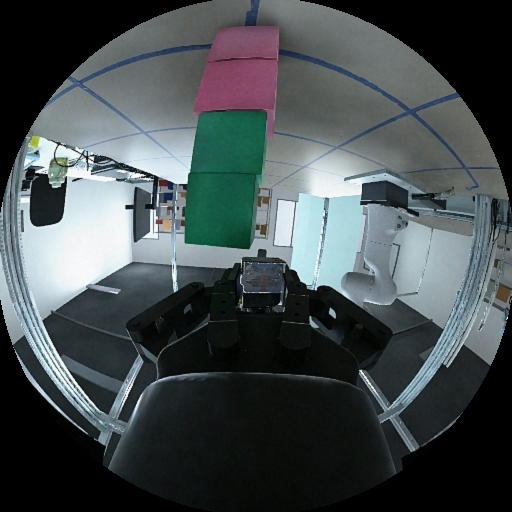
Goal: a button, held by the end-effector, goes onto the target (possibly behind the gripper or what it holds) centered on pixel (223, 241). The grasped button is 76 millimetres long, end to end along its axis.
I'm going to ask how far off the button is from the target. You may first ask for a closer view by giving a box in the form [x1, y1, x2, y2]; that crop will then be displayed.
[140, 170, 390, 420]
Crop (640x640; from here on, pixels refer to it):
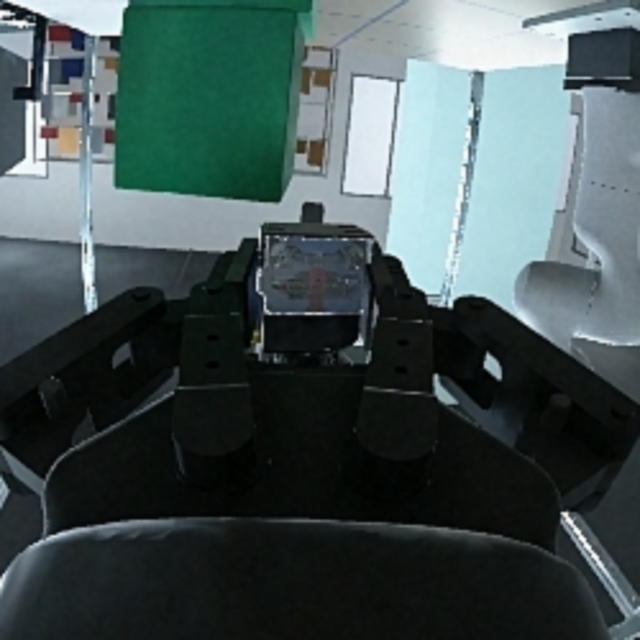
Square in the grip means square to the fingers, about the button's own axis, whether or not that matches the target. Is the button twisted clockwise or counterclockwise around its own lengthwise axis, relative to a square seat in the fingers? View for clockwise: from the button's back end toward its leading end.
clockwise
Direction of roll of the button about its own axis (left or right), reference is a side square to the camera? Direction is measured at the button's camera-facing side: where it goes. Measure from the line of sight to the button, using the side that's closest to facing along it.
right
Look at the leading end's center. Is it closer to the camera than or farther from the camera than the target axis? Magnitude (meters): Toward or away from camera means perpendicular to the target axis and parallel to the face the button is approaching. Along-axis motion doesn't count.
Can't tell exactly from this view: probably between 0.0130 m closer and 0.0040 m farther. I'd look again from closer, or from another side.
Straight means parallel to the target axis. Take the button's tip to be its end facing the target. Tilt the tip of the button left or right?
Right
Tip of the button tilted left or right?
Left
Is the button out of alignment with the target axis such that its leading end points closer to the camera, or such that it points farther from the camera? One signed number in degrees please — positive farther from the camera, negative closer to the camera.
7
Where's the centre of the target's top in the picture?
[213, 181]
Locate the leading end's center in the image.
[314, 228]
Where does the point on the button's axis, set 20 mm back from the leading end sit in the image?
[311, 288]
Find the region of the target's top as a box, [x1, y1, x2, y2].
[111, 166, 293, 204]
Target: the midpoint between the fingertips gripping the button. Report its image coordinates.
[309, 272]
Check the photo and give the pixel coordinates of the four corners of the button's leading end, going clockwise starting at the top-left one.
[259, 221], [358, 224], [378, 235], [260, 233]
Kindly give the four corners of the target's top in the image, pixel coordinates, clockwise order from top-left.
[111, 188], [168, 166], [293, 177], [280, 204]
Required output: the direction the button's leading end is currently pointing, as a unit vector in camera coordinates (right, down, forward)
[0.04, -0.99, -0.12]
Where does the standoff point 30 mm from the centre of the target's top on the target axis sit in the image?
[210, 271]
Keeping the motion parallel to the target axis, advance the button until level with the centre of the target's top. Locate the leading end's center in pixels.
[318, 190]
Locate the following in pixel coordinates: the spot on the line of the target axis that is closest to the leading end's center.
[212, 219]
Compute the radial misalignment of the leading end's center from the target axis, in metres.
0.0331
